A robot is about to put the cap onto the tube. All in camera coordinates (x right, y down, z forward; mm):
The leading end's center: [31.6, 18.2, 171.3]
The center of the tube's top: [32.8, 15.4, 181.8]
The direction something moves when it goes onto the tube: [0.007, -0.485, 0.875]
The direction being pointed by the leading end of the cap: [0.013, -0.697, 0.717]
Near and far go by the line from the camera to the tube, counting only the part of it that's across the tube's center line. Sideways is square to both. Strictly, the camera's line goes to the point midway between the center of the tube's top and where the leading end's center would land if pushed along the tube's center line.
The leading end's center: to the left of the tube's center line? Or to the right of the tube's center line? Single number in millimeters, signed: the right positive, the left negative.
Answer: -0.3
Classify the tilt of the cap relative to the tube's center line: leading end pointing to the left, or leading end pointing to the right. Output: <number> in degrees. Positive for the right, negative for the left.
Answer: 5
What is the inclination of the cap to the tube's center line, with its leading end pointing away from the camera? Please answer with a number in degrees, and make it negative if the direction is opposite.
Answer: -14
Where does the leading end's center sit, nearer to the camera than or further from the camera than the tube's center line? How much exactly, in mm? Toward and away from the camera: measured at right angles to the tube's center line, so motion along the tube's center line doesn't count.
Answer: 2.8 mm nearer
